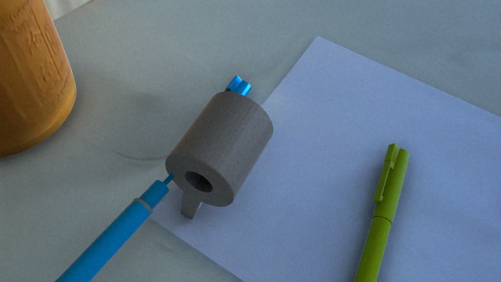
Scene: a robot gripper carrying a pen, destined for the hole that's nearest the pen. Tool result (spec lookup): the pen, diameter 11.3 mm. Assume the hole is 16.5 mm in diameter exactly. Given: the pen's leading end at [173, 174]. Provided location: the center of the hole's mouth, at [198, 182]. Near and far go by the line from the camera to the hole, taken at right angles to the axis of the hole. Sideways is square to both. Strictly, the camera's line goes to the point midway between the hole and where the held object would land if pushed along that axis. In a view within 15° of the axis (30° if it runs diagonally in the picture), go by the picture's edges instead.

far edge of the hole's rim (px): [194, 187]
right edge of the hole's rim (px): [212, 191]
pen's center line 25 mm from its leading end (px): [141, 208]
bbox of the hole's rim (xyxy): [184, 171, 212, 192]
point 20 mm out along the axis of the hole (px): [177, 212]
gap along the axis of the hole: 2.9 mm
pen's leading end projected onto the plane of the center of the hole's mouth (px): [176, 169]
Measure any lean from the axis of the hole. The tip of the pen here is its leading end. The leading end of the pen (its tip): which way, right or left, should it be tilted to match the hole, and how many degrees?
Left, 7°
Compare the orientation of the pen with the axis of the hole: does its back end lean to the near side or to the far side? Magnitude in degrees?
near side, 1°
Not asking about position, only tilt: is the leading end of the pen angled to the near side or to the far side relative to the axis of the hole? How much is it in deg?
far side, 1°
